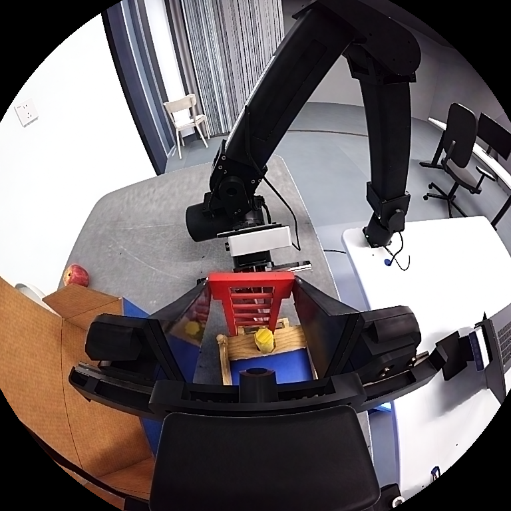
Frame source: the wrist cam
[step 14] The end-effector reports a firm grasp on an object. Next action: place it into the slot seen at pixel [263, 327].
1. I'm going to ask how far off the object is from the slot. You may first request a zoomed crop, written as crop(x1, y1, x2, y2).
crop(180, 250, 290, 360)
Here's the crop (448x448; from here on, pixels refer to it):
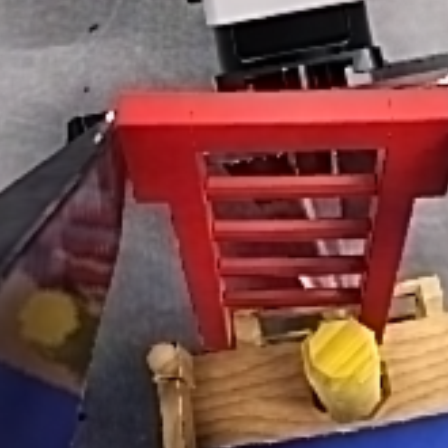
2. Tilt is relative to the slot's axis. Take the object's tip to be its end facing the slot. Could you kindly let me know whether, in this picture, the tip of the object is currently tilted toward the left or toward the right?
The tip is tilted toward the left.
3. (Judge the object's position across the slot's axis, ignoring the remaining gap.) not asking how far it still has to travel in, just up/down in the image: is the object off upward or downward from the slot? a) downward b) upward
a
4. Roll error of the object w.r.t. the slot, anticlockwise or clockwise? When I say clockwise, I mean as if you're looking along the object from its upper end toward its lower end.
Clockwise
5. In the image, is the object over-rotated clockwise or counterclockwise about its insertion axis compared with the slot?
clockwise
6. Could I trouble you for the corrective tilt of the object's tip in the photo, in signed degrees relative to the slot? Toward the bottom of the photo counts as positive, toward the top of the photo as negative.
-10°
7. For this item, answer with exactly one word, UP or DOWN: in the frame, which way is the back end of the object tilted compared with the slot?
UP
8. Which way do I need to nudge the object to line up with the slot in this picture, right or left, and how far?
Right, 11.2 mm
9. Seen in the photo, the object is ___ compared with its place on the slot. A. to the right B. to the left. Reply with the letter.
B
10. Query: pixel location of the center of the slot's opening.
[338, 316]
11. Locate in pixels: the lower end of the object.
[292, 343]
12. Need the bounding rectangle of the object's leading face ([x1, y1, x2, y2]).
[209, 332, 375, 352]
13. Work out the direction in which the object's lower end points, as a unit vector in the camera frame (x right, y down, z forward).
[-0.01, 0.71, 0.71]
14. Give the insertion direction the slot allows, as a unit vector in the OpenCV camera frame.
[0.09, 0.57, 0.82]
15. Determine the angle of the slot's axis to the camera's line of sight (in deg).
14°
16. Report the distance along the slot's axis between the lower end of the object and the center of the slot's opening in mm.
Can't tell exactly when looking along the axis: about 5 to 30 mm. A side view would settle it.
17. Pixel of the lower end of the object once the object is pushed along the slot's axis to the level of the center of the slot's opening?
[299, 357]
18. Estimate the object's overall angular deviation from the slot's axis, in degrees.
12°
